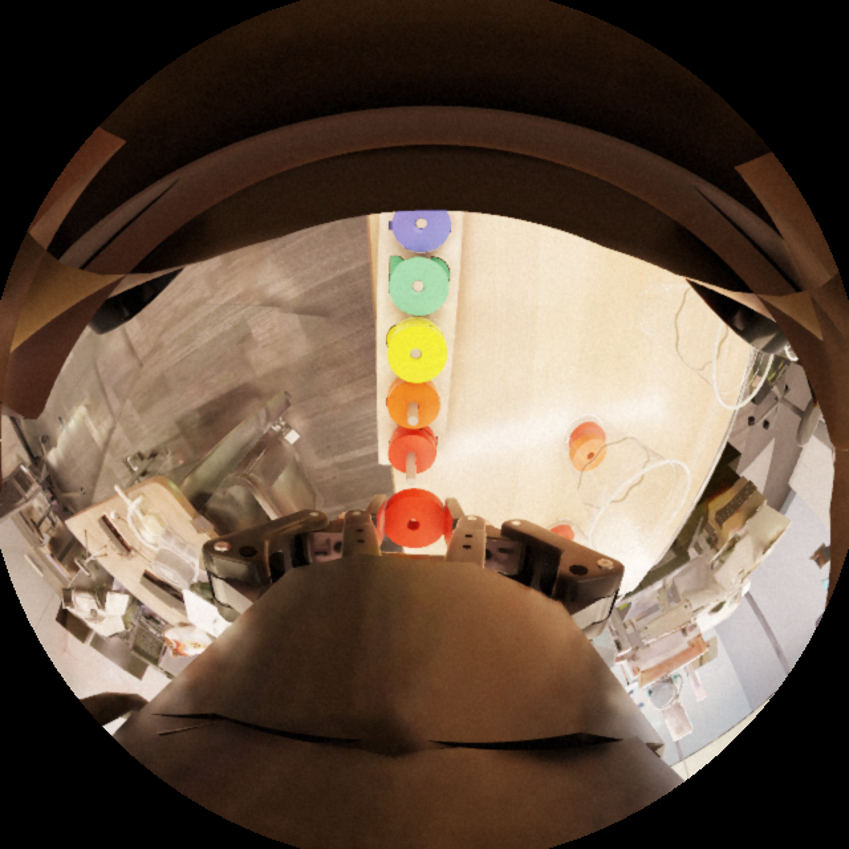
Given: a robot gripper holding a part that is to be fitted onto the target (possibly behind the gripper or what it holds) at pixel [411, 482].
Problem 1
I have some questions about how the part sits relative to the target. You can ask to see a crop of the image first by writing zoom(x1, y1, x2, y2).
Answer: zoom(350, 440, 490, 580)
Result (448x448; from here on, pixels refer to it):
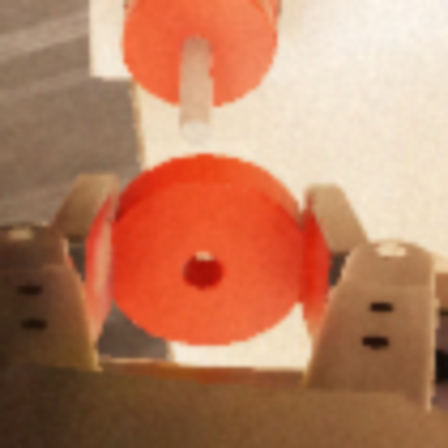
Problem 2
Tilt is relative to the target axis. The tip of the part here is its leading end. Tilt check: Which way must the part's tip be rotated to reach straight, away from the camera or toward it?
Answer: The tip must be rotated 11.9° toward the camera.
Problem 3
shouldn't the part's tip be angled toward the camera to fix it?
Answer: yes
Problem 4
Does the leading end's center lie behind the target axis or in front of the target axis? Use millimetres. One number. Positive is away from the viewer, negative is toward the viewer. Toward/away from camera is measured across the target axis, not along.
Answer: 0
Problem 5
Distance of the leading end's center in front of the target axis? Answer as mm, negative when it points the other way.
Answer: 0
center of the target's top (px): [195, 134]
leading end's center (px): [207, 238]
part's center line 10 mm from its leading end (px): [206, 269]
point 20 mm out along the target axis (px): [195, 199]
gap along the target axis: 31 mm
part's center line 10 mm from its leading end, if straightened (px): [207, 277]
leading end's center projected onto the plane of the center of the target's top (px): [206, 132]
